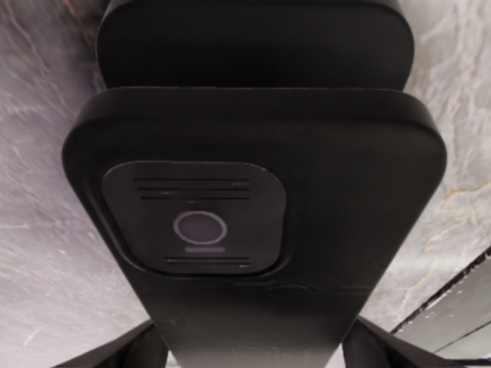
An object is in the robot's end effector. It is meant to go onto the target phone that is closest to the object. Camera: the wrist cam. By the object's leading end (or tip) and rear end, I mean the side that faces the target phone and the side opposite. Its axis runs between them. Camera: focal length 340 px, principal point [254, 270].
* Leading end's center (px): [253, 288]
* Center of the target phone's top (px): [254, 228]
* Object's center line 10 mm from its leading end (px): [253, 312]
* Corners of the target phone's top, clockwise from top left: [77, 13], [432, 16], [315, 303], [191, 303]
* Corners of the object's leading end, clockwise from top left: [48, 82], [460, 86], [320, 354], [185, 354]
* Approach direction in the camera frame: [0.00, -0.87, 0.49]
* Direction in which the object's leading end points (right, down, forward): [0.00, -0.84, 0.54]
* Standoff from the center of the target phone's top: 24.7 mm
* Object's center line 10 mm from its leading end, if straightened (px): [253, 313]
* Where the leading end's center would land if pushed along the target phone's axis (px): [253, 233]
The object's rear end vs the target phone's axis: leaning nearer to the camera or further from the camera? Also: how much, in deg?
Nearer, 3 degrees
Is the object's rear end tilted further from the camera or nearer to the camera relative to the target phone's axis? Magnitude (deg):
Nearer, 3 degrees
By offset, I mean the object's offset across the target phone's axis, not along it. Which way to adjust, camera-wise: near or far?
Near.
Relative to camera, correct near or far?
Near
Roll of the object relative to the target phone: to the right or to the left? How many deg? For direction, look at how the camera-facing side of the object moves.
0 degrees
